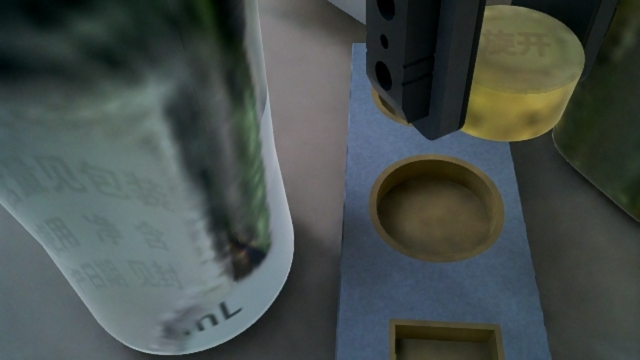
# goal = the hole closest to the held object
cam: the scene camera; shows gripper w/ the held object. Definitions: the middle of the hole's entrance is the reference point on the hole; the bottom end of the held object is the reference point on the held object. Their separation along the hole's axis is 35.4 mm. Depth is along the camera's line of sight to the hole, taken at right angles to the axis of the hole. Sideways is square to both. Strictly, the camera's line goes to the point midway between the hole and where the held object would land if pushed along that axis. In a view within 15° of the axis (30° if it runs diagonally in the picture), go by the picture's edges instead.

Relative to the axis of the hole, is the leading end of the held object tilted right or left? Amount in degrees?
Left, 2.2°
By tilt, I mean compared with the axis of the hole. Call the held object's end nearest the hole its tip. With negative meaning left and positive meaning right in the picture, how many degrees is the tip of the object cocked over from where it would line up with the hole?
-2.2°
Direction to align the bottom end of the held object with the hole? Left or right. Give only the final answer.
Left
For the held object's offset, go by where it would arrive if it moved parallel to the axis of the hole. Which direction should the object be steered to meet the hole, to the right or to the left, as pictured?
It should be steered to the left.
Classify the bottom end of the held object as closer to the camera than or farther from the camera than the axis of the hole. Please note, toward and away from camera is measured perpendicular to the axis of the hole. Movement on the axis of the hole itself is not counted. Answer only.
Farther
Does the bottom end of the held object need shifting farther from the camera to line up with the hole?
No
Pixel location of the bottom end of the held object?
(494, 95)
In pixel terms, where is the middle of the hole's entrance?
(435, 204)
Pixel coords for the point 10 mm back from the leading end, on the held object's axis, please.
(506, 62)
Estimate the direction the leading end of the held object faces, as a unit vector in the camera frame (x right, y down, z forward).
[0.01, 0.59, 0.81]
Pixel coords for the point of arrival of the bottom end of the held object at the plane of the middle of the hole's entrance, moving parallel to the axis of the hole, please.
(467, 187)
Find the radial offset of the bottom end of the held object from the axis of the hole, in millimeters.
11.3 mm
